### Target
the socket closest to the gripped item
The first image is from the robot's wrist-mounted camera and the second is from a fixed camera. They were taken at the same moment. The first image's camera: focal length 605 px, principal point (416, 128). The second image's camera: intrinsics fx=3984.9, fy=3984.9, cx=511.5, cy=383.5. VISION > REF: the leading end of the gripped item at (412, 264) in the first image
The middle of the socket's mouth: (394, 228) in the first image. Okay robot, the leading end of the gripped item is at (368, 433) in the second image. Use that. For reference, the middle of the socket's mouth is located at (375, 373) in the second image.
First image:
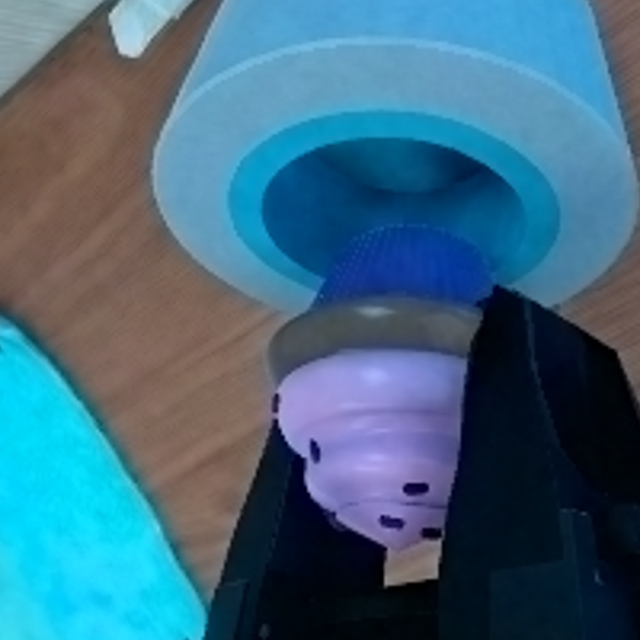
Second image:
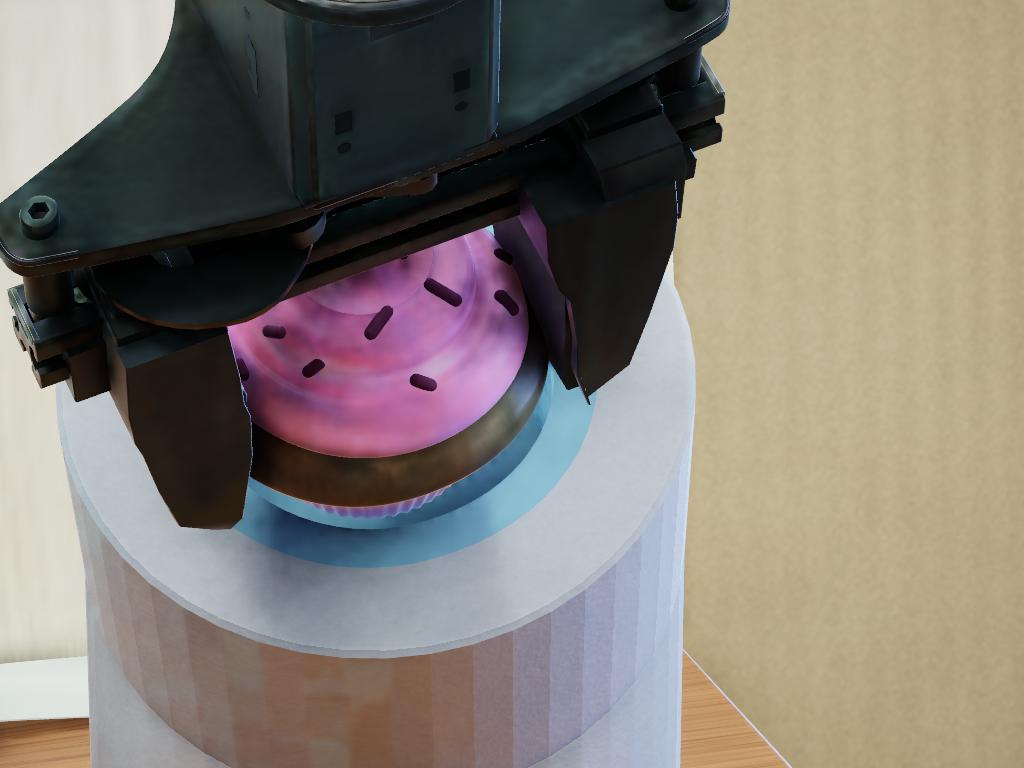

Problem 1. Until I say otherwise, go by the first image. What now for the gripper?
Move the gripped item 4 mm left and 10 mm towards the camera. Then slide it straight in.

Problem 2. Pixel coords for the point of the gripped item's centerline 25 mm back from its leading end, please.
(406, 382)

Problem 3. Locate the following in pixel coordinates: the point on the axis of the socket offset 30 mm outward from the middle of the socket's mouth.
(381, 378)

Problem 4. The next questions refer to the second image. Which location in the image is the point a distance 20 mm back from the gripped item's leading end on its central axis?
(365, 358)

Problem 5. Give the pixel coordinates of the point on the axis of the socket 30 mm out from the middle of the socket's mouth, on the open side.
(369, 260)

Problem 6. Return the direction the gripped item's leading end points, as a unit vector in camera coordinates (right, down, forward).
[-0.01, 0.54, 0.84]

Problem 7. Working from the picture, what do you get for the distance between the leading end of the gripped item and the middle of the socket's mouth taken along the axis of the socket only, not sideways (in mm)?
2

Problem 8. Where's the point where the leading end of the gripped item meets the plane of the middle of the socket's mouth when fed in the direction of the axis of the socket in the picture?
(368, 438)

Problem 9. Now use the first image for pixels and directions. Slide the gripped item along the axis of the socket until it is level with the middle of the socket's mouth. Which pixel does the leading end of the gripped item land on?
(413, 257)

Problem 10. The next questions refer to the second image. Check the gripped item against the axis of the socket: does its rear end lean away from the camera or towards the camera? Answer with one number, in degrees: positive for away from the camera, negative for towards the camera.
0.7

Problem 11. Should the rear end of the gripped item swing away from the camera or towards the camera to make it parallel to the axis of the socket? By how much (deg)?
0.7° towards
